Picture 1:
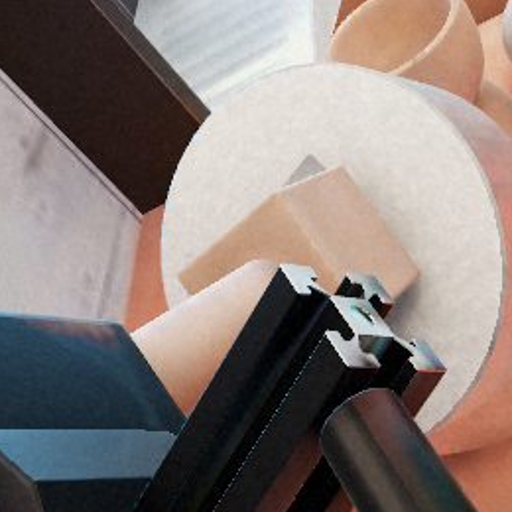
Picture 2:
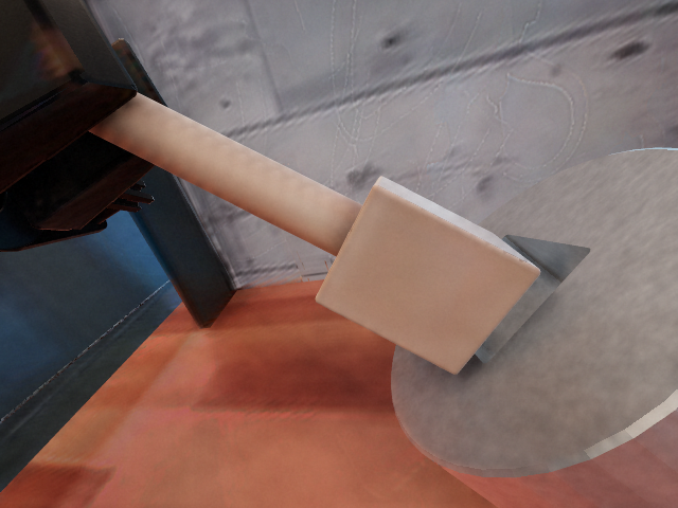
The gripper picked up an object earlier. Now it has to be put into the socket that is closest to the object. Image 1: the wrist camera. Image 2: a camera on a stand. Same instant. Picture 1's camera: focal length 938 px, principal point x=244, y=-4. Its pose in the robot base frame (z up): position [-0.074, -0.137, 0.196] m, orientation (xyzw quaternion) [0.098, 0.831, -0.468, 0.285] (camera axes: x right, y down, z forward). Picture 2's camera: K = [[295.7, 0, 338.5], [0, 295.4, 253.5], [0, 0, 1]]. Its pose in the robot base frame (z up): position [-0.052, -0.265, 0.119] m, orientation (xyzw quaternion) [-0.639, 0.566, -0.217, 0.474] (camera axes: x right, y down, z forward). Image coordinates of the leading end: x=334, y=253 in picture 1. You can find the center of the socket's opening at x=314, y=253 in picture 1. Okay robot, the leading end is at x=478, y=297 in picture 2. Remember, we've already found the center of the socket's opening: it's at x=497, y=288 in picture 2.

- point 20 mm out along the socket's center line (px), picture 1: x=266, y=258
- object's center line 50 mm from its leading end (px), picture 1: x=220, y=328
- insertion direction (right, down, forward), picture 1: [0.52, 0.18, 0.83]
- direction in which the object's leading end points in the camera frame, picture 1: [0.44, 0.01, 0.90]
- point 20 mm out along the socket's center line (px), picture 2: x=434, y=238
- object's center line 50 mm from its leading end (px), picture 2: x=283, y=196
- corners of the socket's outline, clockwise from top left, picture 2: x=506, y=234, x=593, y=248, x=485, y=365, x=438, y=312
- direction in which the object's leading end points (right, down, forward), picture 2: [0.89, 0.46, -0.01]
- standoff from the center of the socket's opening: 5.0 mm
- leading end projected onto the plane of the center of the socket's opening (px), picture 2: x=494, y=310
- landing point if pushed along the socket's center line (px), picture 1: x=345, y=252
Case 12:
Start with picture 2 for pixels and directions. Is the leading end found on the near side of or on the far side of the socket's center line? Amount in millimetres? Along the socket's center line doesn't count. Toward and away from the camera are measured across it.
near side, 5.6 mm
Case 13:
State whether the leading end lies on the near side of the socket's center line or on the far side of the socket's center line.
near side
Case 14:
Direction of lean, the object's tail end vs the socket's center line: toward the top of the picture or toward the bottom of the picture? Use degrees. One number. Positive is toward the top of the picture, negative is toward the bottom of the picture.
-11
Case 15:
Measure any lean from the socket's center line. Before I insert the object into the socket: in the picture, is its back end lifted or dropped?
Dropped
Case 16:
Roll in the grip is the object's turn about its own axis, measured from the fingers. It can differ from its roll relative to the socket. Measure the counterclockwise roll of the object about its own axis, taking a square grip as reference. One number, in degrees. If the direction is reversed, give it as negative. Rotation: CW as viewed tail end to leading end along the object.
-18
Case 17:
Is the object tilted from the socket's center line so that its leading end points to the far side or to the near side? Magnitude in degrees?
near side, 3°
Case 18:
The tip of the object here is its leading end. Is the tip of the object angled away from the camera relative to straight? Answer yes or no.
no
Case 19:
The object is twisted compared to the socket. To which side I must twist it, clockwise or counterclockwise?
Counterclockwise
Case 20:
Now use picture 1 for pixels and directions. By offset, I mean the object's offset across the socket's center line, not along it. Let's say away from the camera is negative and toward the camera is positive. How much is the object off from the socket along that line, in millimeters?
+7.2 mm
